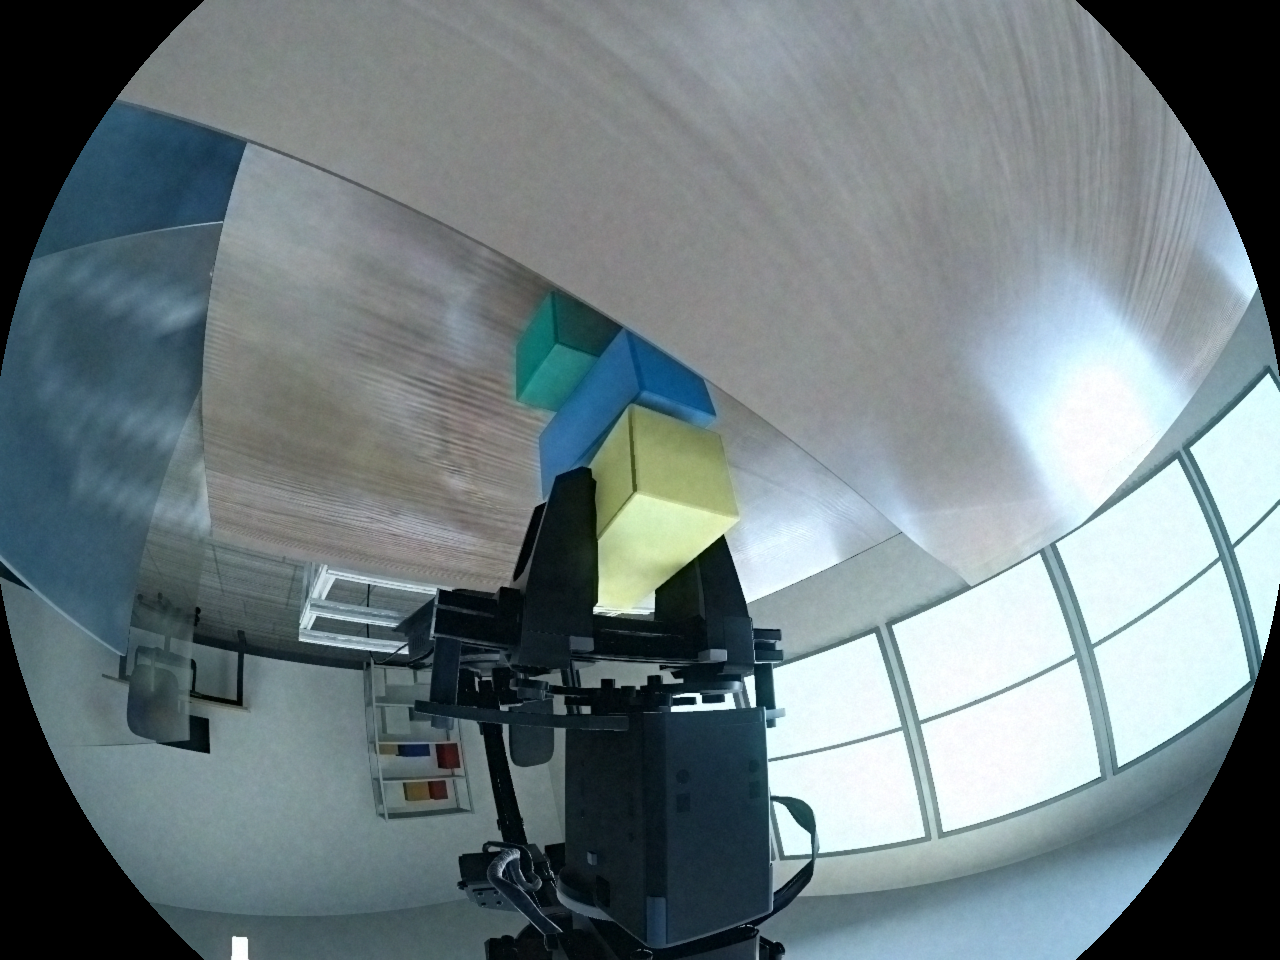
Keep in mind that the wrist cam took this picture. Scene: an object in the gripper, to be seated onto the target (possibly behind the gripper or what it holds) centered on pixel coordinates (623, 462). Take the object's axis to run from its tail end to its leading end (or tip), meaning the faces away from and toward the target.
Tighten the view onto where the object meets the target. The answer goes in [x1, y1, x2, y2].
[480, 320, 780, 620]
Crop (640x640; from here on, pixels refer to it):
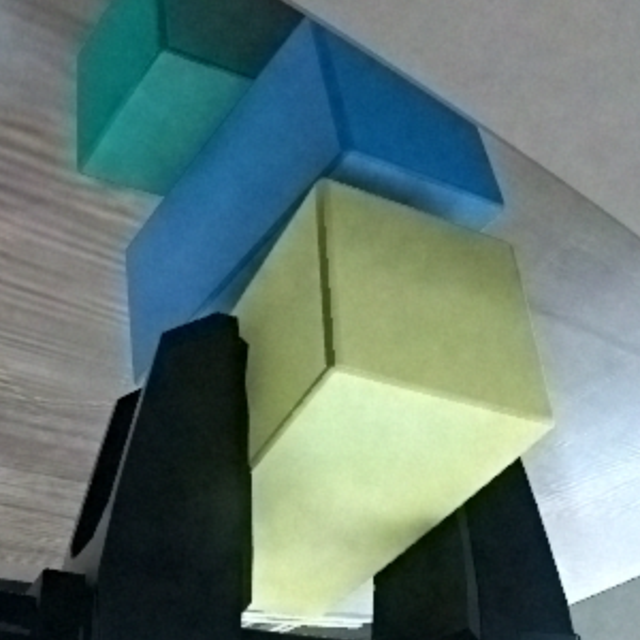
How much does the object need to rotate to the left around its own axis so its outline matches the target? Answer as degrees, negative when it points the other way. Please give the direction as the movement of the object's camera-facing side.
-8
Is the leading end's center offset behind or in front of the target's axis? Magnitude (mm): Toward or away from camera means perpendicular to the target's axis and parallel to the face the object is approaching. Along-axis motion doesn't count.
0 mm
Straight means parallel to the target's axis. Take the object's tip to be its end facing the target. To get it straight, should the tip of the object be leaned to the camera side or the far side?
Lean it 8° to the camera side.
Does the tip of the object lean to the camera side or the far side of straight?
It leans to the far side, by 8°.
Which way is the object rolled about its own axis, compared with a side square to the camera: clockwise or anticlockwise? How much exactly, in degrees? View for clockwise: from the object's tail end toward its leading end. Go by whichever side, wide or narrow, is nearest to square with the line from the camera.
clockwise, 28°
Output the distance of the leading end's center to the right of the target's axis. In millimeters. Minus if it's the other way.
0
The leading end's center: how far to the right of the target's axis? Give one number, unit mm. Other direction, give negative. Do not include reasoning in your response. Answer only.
0
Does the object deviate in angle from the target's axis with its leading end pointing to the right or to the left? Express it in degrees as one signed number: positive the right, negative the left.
7
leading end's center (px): [312, 348]
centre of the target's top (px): [305, 304]
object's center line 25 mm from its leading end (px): [320, 503]
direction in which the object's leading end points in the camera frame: [-0.06, -0.79, 0.62]
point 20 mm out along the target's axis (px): [330, 426]
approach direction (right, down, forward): [-0.19, -0.85, 0.50]
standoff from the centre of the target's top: 8 mm
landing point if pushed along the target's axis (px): [303, 304]
